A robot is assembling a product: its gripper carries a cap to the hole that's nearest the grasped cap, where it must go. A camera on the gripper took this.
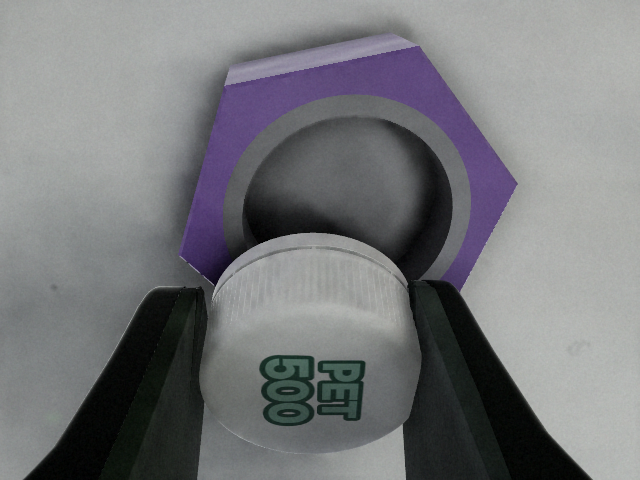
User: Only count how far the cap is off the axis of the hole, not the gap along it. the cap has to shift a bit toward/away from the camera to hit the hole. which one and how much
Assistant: toward, 12 mm
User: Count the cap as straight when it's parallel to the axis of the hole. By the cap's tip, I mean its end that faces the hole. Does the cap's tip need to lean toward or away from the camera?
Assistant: It needs to lean away from the camera.
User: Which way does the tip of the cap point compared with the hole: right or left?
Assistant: Right
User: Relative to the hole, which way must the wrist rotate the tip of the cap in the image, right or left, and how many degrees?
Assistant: Left, 6 degrees
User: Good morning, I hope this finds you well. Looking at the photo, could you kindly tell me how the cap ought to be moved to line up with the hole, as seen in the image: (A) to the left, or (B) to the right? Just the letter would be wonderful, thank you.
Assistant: B
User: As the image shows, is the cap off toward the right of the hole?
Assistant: No
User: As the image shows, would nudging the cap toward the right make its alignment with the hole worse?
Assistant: No
